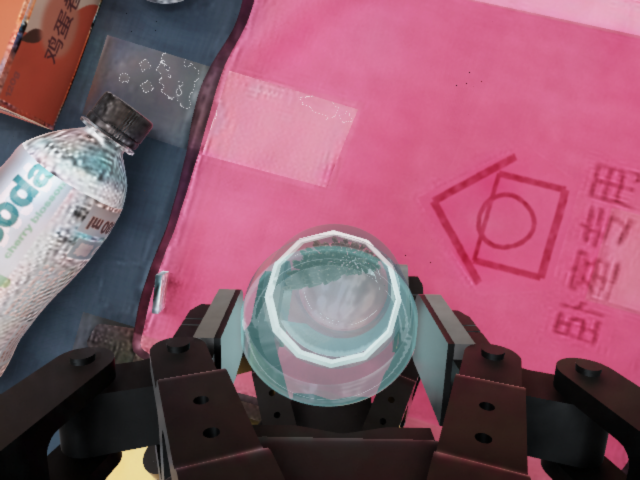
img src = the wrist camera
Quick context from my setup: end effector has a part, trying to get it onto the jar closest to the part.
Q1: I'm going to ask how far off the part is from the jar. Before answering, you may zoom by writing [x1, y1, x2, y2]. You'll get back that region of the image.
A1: [180, 150, 500, 470]
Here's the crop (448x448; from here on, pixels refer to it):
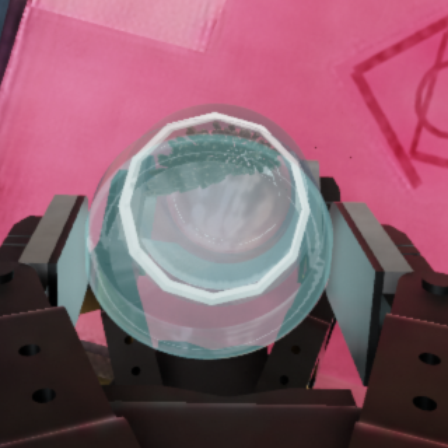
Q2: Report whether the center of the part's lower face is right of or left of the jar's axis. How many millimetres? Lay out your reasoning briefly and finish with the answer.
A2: Leading end at (207, 229), jar at (213, 208)
Gap along the axis ≈ 14.8 mm
Pushed straight on, it lands at (211, 224)
Its miss has a component of 1.9 px left
Scale that way ≈ 3.95 px/mm
Offset = 1.9 / 3.95 = 0.5 mm
=> 0.5 mm left
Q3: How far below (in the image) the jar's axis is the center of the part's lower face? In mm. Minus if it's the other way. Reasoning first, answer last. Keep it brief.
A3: Leading end at (207, 229), jar at (213, 208)
Gap along the axis ≈ 14.8 mm
Pushed straight on, it lands at (211, 224)
Its miss has a component of 16.6 px down in the image
Scale that way ≈ 3.98 px/mm
Offset = 16.6 / 3.98 = 4.2 mm
=> 4.2
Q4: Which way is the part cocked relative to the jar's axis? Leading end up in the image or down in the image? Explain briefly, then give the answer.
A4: Leading end at (207, 229)
10 mm back along its center line: (208, 250)
If it were straight, that would be at (204, 233)
The difference has a component of 17.7 px down in the image
At about 4.63 px/mm, that's 17.7 / 4.63 = 3.8 mm
Its tail end leans asin(3.8 / 10) = 22° that way, so its leading end points up in the image
=> up
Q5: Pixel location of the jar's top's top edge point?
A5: (212, 113)
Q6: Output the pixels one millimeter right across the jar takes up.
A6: 3.9
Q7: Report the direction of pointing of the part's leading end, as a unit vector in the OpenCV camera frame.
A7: [-0.01, -0.32, 0.95]
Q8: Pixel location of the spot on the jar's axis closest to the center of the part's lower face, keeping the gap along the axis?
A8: (209, 211)
